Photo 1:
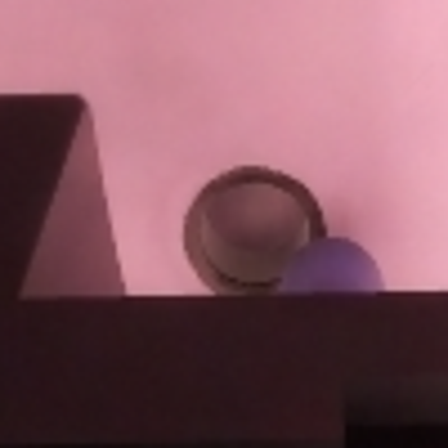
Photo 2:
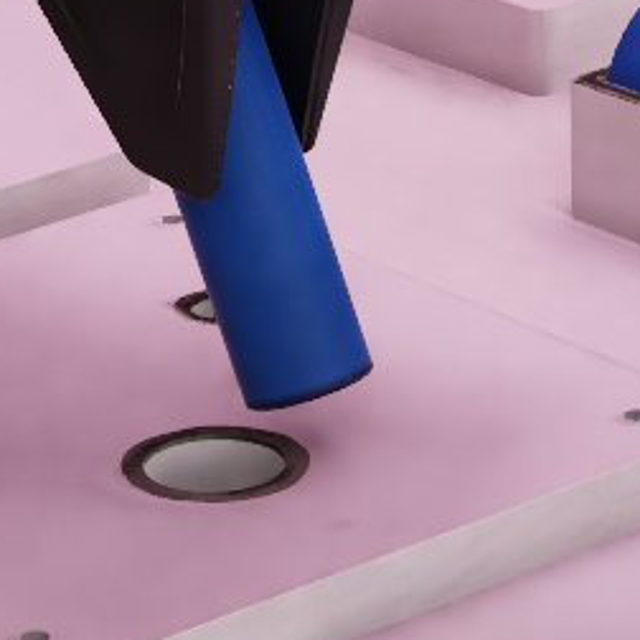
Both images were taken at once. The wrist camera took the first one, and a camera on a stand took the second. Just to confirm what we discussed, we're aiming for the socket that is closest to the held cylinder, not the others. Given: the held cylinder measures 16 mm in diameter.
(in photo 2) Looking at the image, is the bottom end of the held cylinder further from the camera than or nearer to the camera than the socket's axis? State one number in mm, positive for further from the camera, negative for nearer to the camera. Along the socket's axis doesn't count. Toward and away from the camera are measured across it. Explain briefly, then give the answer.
Photo 2: leading end at [310, 389], socket at [214, 462]
Photo 1: leading end at [332, 294], socket at [255, 234]
Let g be the gap along the axis, d the offset away from photo 2's camera, and s the offset to the right in photo 2
s ≈ 11.8 mm
In photo 2 it looks 8.2 mm out along the axis: 0.91 g + 0.41 d = 8.2
In photo 1 it looks 7.6 mm out along the axis: 0.53 g - 0.59 d + 0.61 s = 7.6
Solving: g = 6.6 mm, d = 5.3 mm
So: 5.3
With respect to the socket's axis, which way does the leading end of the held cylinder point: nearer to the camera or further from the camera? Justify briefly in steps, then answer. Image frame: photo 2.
If it were straight, the held cylinder would be seen about 67° from end-on
It's seen about 80° from end-on
Its back end leans 80 - 67 = 13° further from the camera, so its leading end points nearer to the camera
So: Nearer
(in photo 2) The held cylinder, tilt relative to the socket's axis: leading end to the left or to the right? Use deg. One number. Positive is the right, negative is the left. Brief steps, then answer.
Leading end at [310, 389]
30 mm back along its center line: [231, 152]
If it were straight, that would be at [302, 153]
The difference has a component of 71.6 px to the left
At about 8.53 px/mm, that's 71.6 / 8.53 = 8.4 mm
Its back end leans asin(8.4 / 30) = 16° that way, so its leading end points to the right
So: 16
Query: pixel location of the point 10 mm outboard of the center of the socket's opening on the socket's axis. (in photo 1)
[253, 275]
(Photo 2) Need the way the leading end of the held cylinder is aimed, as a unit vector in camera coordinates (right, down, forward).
[0.32, 0.94, 0.09]
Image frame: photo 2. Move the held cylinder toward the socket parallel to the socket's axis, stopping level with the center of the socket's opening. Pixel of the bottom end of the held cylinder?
[312, 441]
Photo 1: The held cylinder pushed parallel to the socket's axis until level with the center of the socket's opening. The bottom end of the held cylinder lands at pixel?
[330, 266]
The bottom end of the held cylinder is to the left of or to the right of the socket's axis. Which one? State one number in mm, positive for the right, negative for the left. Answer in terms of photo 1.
11.7
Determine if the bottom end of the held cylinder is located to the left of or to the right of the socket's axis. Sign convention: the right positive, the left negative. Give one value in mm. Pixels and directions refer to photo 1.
11.7
